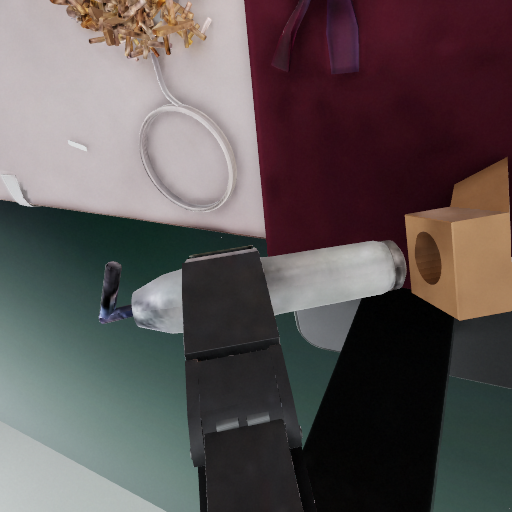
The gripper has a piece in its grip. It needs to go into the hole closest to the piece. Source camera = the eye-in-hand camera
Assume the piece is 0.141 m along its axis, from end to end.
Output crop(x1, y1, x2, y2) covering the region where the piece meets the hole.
crop(232, 120, 512, 400)
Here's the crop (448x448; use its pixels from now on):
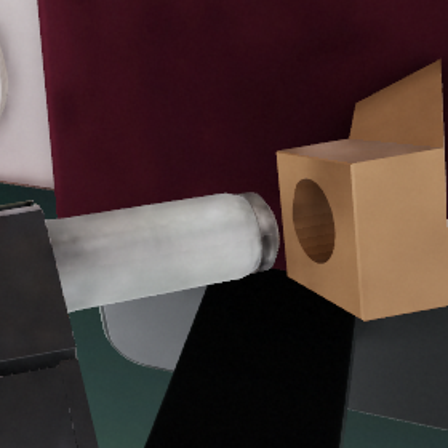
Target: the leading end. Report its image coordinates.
(266, 229)
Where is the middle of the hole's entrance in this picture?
(312, 221)
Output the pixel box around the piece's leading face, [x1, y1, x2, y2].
[252, 195, 282, 263]
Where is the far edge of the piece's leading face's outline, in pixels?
(253, 231)
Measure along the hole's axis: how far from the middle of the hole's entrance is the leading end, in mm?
16 mm
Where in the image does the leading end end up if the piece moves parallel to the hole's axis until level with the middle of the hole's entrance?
(319, 220)
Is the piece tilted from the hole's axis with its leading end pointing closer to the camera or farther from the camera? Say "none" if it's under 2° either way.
none
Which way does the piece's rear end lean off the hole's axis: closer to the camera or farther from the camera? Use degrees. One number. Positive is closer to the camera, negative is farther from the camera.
1
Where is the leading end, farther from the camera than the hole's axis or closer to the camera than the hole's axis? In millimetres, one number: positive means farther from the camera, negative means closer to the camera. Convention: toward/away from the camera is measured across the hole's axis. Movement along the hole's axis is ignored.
-5
